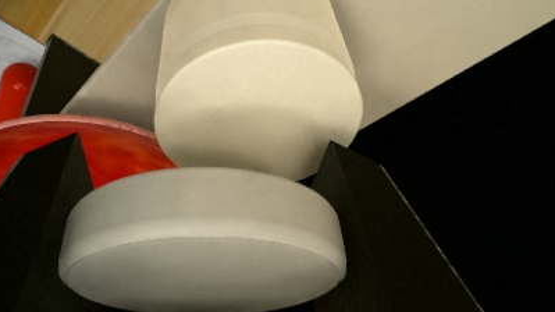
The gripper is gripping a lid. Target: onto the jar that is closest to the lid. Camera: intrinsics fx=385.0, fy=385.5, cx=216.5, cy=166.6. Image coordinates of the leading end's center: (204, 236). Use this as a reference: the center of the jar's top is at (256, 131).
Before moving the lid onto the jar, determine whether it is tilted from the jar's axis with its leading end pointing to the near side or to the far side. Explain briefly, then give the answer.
If it were straight, the lid would be seen about 62° from end-on
It's seen about 67° from end-on
Its back end leans 67 - 62 = 5° to the far side, so its leading end points to the near side
Answer: Near side
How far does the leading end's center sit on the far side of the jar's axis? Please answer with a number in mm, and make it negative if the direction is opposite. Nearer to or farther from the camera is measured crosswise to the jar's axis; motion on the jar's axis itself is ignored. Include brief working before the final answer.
Leading end at (204, 236), jar at (256, 131)
Gap along the axis ≈ 19.0 mm
Pushed straight on, it lands at (205, 153)
Its miss has a component of 19.6 px to the far side
Scale that way ≈ 3.41 px/mm
Offset = 19.6 / 3.41 = 5.7 mm
Answer: 5.7
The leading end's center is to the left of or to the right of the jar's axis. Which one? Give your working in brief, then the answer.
Leading end at (204, 236), jar at (256, 131)
Gap along the axis ≈ 19.0 mm
Pushed straight on, it lands at (205, 153)
Its miss has a component of 52.1 px left
Scale that way ≈ 5.06 px/mm
Offset = 52.1 / 5.06 = 10.3 mm
Answer: Left
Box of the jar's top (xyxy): [155, 42, 363, 189]
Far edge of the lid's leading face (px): (212, 275)
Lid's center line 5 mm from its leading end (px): (204, 264)
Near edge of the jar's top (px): (260, 40)
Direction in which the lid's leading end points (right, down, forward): [-0.02, -0.84, 0.54]
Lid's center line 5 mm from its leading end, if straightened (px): (204, 263)
